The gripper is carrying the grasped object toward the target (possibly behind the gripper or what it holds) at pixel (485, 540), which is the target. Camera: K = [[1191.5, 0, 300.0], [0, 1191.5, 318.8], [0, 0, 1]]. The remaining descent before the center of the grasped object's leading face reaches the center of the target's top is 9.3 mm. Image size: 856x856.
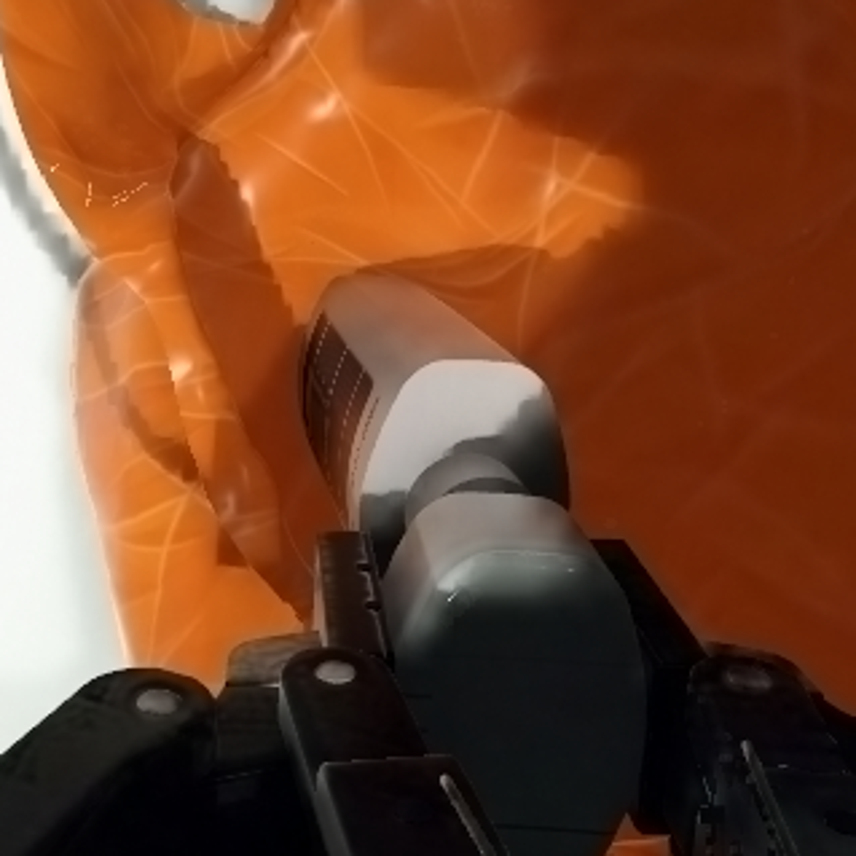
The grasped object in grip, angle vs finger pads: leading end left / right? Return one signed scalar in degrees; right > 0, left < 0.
0
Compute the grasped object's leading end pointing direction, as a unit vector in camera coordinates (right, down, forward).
[-0.03, -0.20, 0.98]
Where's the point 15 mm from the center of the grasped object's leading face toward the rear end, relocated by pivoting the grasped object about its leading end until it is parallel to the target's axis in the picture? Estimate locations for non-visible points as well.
(514, 715)
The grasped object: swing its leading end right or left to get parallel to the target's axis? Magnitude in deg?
Left, 4 degrees
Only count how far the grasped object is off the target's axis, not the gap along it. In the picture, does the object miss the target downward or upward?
It misses downward in the picture.
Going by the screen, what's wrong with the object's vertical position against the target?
It's low
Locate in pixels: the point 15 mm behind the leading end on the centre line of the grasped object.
(505, 718)
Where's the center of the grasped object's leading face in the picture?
(482, 658)
